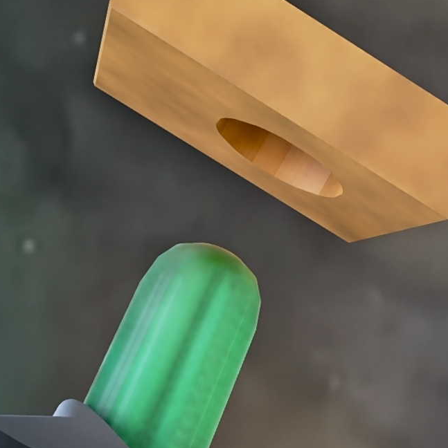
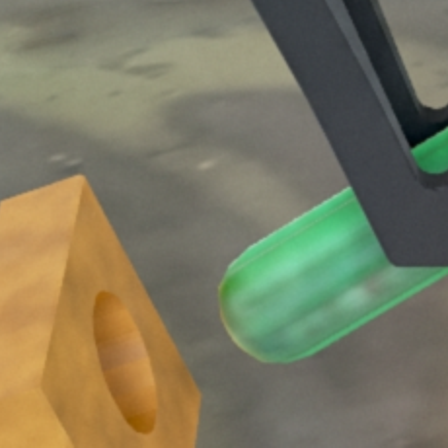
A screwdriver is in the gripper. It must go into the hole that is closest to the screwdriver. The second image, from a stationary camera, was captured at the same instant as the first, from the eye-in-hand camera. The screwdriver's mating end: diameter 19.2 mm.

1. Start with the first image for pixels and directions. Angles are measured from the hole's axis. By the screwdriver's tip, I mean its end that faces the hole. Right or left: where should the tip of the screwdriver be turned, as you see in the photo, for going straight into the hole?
right

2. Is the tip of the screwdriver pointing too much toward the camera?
No
